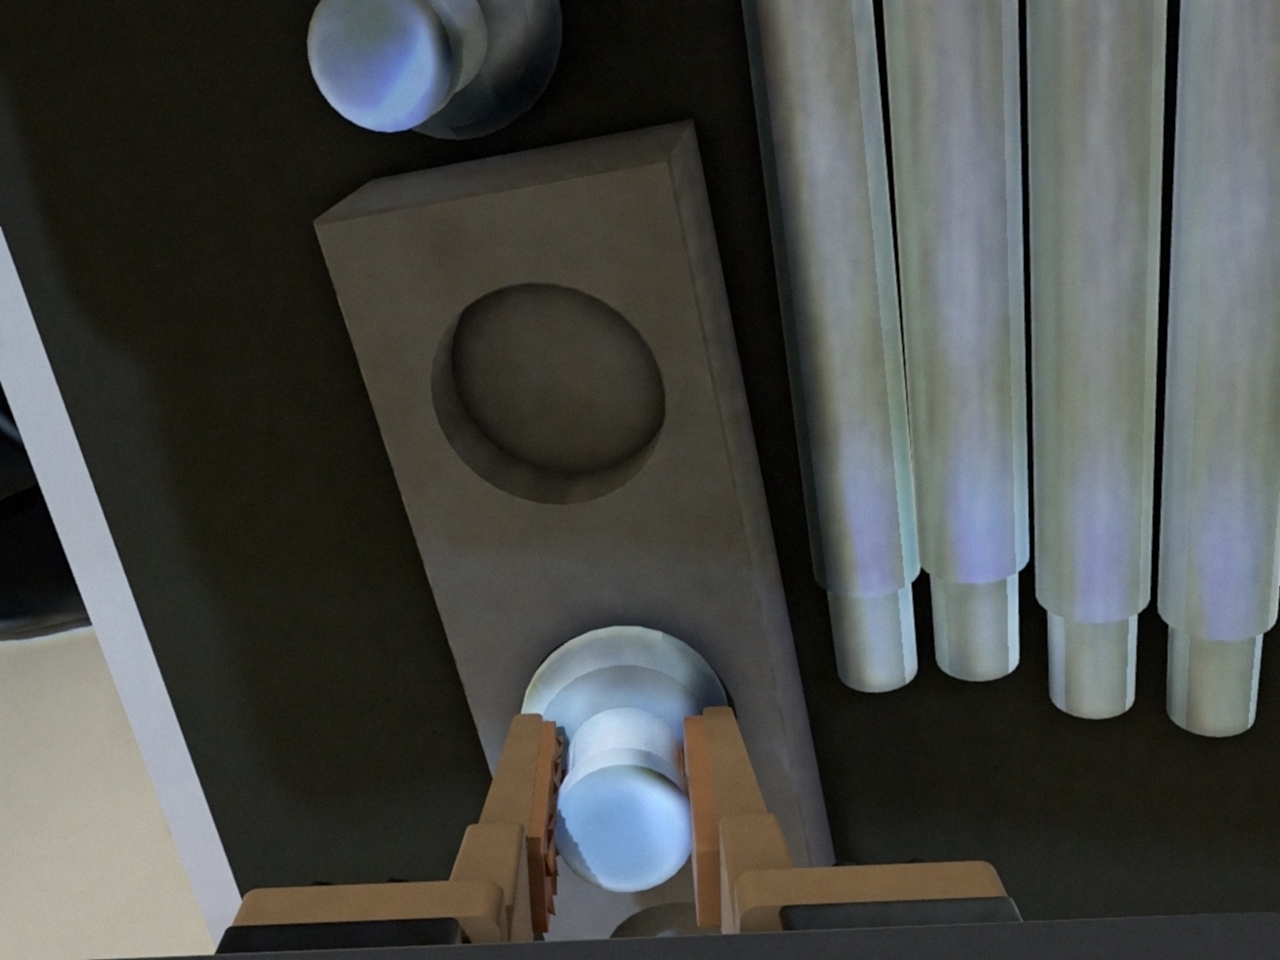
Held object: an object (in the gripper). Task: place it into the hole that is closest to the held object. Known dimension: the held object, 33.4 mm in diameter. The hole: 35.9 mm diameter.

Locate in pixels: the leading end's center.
[625, 723]

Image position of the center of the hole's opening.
[630, 718]

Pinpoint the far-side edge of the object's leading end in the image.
[602, 816]

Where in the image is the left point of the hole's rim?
[527, 689]

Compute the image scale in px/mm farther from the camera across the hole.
4.7

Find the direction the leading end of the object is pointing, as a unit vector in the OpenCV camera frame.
[-0.01, -0.25, 0.97]

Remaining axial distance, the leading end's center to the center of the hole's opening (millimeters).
8 mm

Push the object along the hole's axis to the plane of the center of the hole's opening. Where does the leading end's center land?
[633, 695]

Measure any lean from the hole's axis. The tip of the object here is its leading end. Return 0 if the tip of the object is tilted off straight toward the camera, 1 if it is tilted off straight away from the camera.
1

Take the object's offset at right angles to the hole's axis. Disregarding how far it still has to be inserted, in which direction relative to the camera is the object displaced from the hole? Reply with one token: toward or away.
toward

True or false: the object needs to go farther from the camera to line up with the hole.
True

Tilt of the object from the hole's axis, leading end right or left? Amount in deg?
left, 7°

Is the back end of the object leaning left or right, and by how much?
Right, 7°
